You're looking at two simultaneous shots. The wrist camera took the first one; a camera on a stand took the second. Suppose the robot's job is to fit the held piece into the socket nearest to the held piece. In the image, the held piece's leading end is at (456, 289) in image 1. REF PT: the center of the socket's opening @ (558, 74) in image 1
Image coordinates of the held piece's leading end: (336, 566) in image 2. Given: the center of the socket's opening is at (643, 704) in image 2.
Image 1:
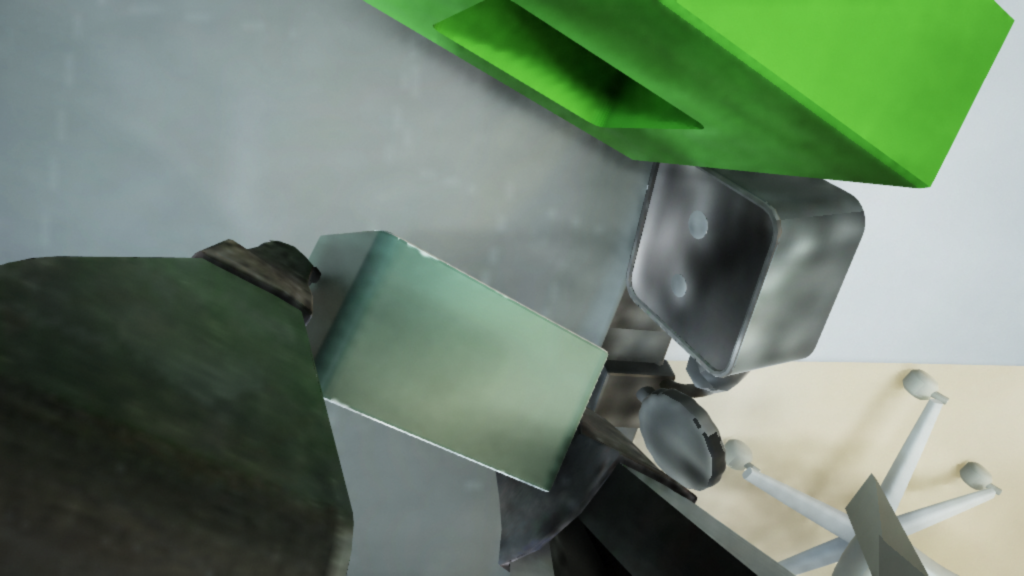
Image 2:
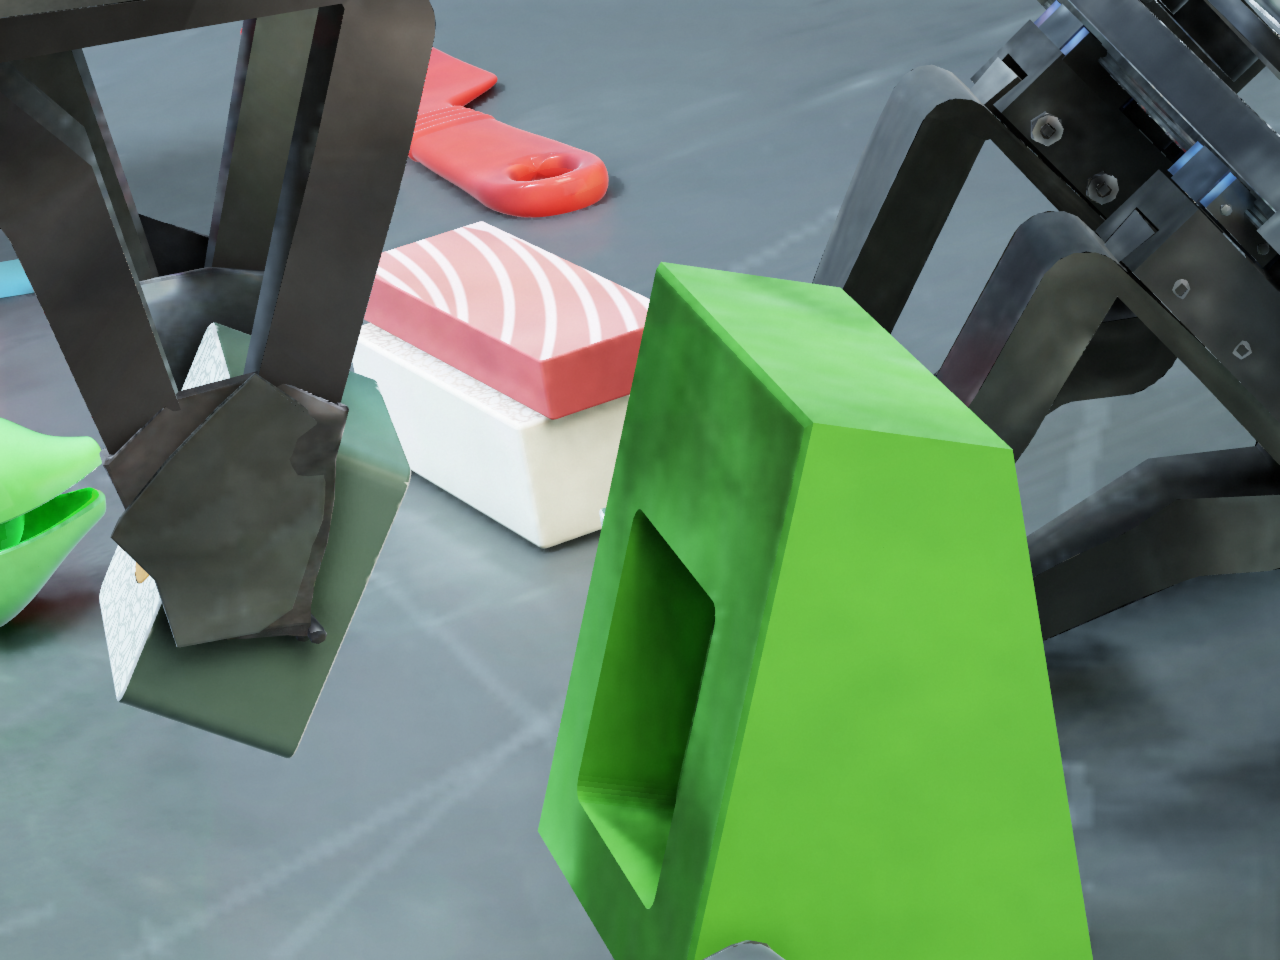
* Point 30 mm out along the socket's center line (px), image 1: (480, 237)
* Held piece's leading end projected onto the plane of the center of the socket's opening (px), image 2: (654, 605)

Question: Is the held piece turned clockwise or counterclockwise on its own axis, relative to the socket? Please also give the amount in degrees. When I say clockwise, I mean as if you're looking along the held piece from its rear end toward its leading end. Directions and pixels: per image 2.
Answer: Clockwise, 2°
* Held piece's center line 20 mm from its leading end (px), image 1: (398, 411)
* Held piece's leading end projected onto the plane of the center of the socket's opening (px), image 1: (567, 56)

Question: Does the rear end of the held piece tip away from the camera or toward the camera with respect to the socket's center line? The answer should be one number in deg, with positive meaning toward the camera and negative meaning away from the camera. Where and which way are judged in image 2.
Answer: 0
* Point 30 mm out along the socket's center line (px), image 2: (397, 676)
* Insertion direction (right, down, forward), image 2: [0.95, 0.12, 0.29]

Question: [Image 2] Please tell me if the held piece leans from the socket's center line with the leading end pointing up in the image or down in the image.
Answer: Down

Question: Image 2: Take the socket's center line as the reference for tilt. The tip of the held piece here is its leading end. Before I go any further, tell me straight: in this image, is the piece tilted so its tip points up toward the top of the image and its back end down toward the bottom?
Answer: No
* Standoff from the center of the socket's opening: 38.6 mm

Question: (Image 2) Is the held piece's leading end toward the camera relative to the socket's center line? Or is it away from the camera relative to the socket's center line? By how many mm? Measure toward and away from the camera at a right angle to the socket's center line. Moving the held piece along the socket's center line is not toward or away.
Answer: Away, 0.5 mm
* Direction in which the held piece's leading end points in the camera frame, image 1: [0.41, -0.90, 0.16]
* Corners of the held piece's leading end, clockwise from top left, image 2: (377, 376), (416, 474), (292, 766), (262, 651)
